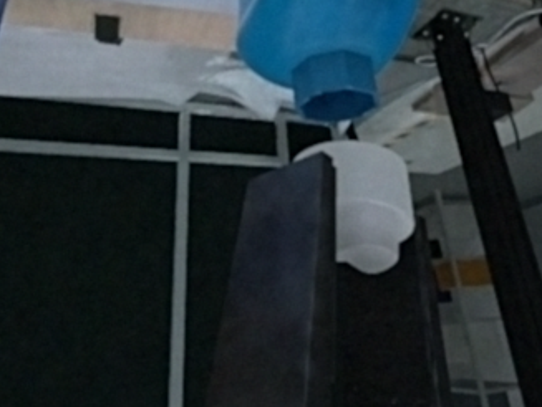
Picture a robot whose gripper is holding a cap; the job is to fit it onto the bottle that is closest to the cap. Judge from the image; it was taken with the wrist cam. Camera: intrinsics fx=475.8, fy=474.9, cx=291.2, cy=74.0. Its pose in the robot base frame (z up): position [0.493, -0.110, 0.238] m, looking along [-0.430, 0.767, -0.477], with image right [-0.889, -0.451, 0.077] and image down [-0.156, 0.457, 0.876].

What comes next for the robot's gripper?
Tilt the cap's back end 6 degrees to the right and 13 degrees further from the camera, pivoting on its leading end. Shift the cap 2.1 mm further from the camera. Then guide it straight on.

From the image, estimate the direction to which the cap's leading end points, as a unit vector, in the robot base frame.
[-0.22, 0.12, -0.97]

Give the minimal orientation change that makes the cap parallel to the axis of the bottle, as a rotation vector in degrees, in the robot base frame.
[-7, -13, 0]

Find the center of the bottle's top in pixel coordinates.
(338, 106)

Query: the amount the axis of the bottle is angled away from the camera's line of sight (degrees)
66

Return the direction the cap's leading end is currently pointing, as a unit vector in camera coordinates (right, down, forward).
[0.07, -0.76, 0.65]

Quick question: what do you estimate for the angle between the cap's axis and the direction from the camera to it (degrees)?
61

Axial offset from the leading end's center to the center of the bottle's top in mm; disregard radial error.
20.9 mm

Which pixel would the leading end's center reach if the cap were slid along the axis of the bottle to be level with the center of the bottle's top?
(339, 103)

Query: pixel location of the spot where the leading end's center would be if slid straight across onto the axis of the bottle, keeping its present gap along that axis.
(347, 174)

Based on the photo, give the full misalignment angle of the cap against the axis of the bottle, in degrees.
15
